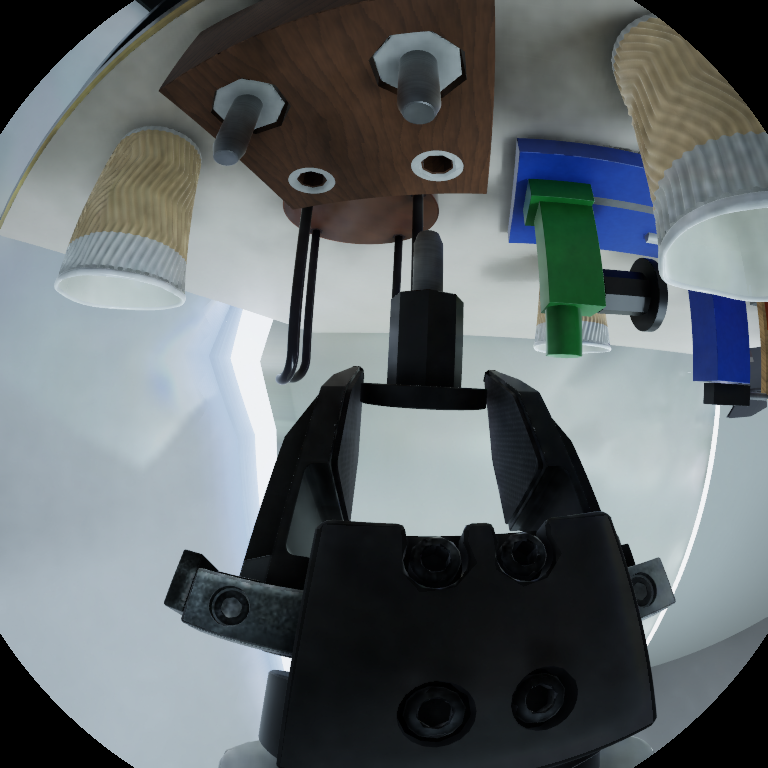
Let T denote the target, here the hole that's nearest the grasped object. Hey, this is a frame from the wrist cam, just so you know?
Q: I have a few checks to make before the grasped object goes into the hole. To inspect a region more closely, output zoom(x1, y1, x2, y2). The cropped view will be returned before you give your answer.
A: zoom(330, 90, 580, 340)
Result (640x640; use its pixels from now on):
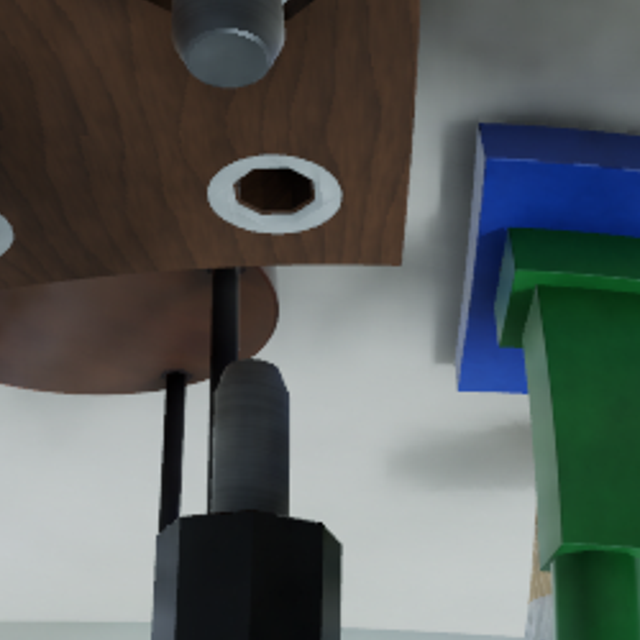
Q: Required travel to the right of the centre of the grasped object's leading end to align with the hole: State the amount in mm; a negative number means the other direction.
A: 3.5
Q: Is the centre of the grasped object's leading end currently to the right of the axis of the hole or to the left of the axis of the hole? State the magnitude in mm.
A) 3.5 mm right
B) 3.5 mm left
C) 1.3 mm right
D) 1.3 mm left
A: B
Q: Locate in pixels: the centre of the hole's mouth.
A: (274, 196)
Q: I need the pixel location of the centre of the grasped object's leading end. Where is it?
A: (252, 369)
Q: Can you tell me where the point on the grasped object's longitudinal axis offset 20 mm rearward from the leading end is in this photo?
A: (250, 507)
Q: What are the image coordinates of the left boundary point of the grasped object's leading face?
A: (221, 369)
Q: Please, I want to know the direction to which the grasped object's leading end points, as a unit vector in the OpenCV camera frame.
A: [0.05, -1.00, 0.00]
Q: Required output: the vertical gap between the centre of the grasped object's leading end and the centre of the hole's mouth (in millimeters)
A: 31.3
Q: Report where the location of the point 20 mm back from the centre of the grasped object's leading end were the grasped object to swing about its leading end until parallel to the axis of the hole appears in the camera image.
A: (250, 507)
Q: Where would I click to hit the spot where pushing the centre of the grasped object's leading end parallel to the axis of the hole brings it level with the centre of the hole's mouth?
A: (251, 194)
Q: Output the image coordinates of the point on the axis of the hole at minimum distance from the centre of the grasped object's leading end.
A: (277, 371)
